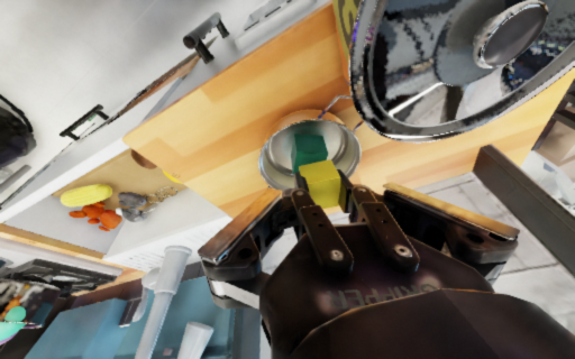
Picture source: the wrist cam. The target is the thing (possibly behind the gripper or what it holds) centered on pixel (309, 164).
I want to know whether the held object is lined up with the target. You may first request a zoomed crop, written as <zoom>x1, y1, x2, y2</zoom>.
<zoom>260, 120, 380, 240</zoom>
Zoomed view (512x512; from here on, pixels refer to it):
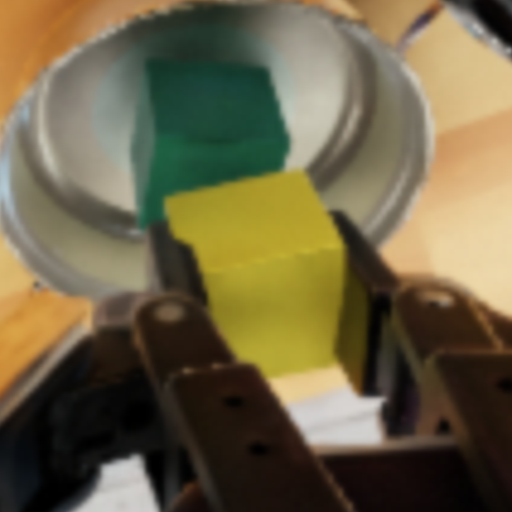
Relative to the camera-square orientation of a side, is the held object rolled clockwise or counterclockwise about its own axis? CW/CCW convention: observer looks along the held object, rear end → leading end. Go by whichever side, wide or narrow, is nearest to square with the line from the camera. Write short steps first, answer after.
Across its leading end, its midline runs from (174, 252) to (308, 223)
Square to the camera, that would run from (177, 260) to (306, 215)
So it's rolled about 9° clockwise
Answer: Clockwise
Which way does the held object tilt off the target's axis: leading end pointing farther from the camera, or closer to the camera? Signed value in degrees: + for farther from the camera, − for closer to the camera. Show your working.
Leading end at (241, 238)
20 mm back along its center line: (260, 293)
If it were straight, that would be at (257, 310)
The difference has a component of 14.0 px closer to the camera
At about 3.08 px/mm, that's 14.0 / 3.08 = 4.5 mm
Its rear end leans asin(4.5 / 20) = 13° that way, so its leading end points farther from the camera
Answer: 13
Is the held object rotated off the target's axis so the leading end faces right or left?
Left
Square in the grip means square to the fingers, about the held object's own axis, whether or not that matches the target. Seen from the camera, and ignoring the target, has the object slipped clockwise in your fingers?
No
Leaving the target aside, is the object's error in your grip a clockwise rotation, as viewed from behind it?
No
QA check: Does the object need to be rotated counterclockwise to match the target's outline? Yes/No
No
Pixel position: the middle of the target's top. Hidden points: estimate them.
(212, 191)
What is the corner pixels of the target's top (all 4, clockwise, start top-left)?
(155, 136), (294, 143), (261, 238), (137, 234)
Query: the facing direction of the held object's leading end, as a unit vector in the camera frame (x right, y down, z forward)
[-0.07, -0.56, 0.83]
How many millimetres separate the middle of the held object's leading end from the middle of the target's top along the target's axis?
13.6 mm
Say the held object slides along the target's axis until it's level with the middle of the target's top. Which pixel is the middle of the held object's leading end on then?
(231, 194)
